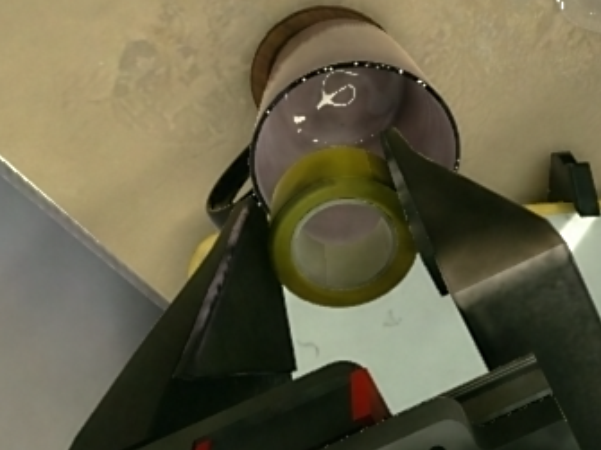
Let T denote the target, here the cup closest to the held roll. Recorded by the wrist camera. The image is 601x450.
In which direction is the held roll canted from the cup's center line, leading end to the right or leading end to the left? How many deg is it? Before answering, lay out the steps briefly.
Leading end at (340, 208)
10 mm back along its center line: (342, 228)
If it were straight, that would be at (342, 228)
The difference has a component of 0.1 px to the left
At about 3.11 px/mm, that's 0.1 / 3.11 = 0.0 mm
Its rear end leans asin(0.0 / 10) = 0° that way
So: 0°
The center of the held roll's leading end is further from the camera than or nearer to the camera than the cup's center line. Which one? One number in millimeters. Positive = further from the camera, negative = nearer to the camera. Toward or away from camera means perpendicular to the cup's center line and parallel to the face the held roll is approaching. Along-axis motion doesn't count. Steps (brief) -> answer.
Leading end at (340, 208), cup at (356, 160)
Gap along the axis ≈ 37.5 mm
Pushed straight in, it lands at (333, 151)
Its miss has a component of 13.5 px nearer to the camera
Scale that way ≈ 2.12 px/mm
Offset = 13.5 / 2.12 = 6.4 mm
So: -6.4
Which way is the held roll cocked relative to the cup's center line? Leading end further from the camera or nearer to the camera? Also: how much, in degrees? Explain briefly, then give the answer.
If it were straight, the held roll would be seen about 37° from end-on
It's seen about 37° from end-on
Its rear end leans 37 - 37 = 0°
So: 0°
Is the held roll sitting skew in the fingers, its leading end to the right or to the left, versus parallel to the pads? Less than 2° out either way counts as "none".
none
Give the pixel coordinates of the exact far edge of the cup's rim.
(370, 244)
